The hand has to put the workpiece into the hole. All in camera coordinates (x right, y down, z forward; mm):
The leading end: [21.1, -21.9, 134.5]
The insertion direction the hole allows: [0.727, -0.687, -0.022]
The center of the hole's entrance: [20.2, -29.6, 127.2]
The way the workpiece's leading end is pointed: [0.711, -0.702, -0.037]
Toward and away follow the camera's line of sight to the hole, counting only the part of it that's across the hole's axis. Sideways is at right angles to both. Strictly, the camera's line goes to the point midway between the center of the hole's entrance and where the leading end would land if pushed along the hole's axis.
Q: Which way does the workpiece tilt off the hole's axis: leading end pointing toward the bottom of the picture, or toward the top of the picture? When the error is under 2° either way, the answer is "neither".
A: neither
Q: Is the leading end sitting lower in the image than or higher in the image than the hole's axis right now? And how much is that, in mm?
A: Lower, 6.5 mm
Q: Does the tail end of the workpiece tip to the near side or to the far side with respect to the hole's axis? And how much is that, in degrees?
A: Far side, 1°
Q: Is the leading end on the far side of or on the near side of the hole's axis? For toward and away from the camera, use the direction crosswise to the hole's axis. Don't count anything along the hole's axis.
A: Far side
